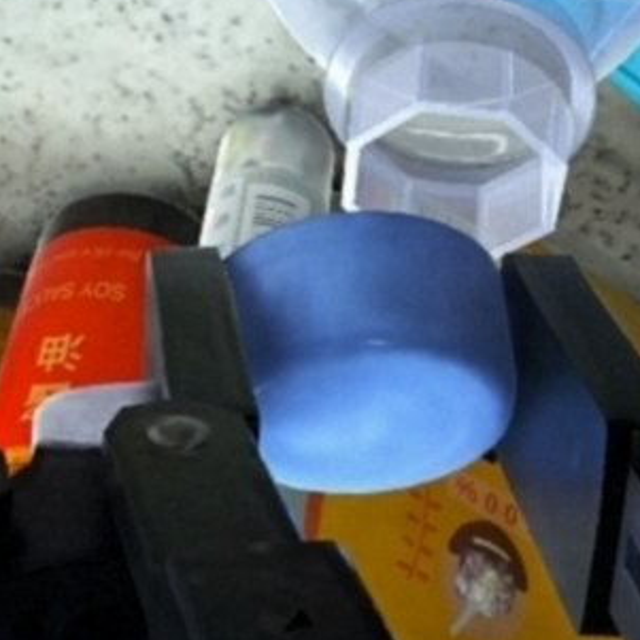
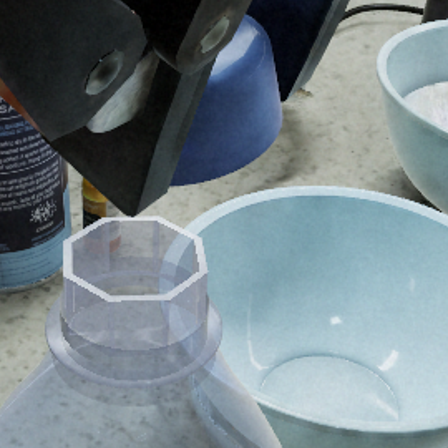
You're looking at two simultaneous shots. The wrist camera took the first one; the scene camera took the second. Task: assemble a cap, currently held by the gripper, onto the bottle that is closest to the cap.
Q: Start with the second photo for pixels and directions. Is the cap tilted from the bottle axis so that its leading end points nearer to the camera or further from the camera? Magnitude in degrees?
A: 4.2° further
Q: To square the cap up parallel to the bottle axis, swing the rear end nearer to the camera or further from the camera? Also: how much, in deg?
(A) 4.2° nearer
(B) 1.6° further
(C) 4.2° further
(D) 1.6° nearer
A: C
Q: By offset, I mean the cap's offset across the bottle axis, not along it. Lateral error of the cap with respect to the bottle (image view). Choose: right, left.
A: Right
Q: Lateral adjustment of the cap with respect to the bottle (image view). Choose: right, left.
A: Left
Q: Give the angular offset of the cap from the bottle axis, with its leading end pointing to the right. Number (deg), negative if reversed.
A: +12.8
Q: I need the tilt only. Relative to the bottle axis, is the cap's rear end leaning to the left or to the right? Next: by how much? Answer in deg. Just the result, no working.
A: 12.8° left
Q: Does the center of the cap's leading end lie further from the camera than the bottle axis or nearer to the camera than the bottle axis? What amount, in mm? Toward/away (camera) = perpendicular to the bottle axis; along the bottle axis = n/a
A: 6.0 mm further
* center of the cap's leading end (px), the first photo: (349, 300)
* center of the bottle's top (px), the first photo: (451, 186)
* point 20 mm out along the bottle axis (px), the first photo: (443, 314)
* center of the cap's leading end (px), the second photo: (187, 129)
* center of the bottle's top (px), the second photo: (135, 256)
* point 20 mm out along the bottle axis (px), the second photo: (135, 157)
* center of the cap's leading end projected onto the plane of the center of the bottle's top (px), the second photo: (182, 238)
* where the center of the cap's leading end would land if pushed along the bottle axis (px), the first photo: (366, 160)
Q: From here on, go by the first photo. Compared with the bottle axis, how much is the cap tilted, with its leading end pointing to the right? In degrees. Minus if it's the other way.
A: -11.1
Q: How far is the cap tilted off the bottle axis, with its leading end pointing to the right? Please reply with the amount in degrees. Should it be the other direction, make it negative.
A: -11.1
